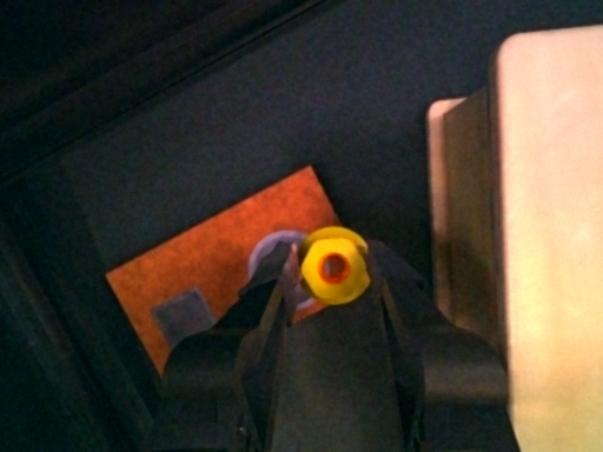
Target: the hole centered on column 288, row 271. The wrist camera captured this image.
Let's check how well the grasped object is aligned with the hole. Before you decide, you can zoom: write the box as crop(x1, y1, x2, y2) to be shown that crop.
crop(170, 100, 470, 400)
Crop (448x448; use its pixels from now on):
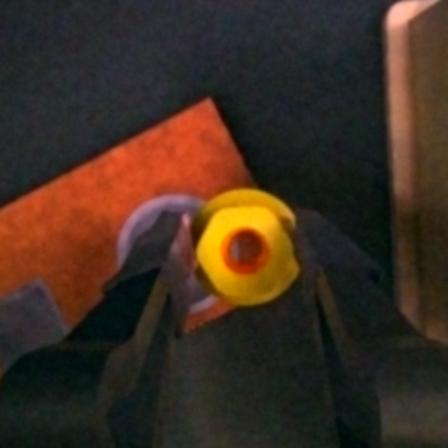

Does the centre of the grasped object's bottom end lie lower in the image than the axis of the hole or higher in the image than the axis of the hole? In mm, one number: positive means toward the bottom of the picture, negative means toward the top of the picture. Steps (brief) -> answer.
Leading end at (245, 246), hole at (177, 255)
Gap along the axis ≈ 38.2 mm
Pushed straight in, it lands at (244, 226)
Its miss has a component of 29.2 px toward the top of the picture
Scale that way ≈ 2.71 px/mm
Offset = 29.2 / 2.71 = 10.8 mm
Final answer: -10.8

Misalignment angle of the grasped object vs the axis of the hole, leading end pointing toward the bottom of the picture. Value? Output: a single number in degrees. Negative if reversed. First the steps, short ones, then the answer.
Leading end at (245, 246)
10 mm back along its center line: (244, 249)
If it were straight, that would be at (245, 252)
The difference has a component of 2.9 px toward the top of the picture
At about 3.47 px/mm, that's 2.9 / 3.47 = 0.8 mm
Its tail end leans asin(0.8 / 10) = 5° that way, so its leading end points toward the bottom of the picture
Final answer: +5

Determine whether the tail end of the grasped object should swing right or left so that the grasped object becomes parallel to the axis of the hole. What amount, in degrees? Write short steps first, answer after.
Leading end at (245, 246)
10 mm back along its center line: (244, 249)
If it were straight, that would be at (245, 252)
The difference has a component of 0.8 px left
At about 3.53 px/mm, that's 0.8 / 3.53 = 0.2 mm
Its tail end leans asin(0.2 / 10) = 1° that way, so its leading end points right
Final answer: 1° right

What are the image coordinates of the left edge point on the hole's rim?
(125, 254)

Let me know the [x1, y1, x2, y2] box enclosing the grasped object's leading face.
[187, 188, 303, 303]

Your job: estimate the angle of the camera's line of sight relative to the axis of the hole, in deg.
13

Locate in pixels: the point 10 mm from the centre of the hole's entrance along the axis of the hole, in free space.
(174, 260)

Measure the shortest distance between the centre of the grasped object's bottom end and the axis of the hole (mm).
26.8
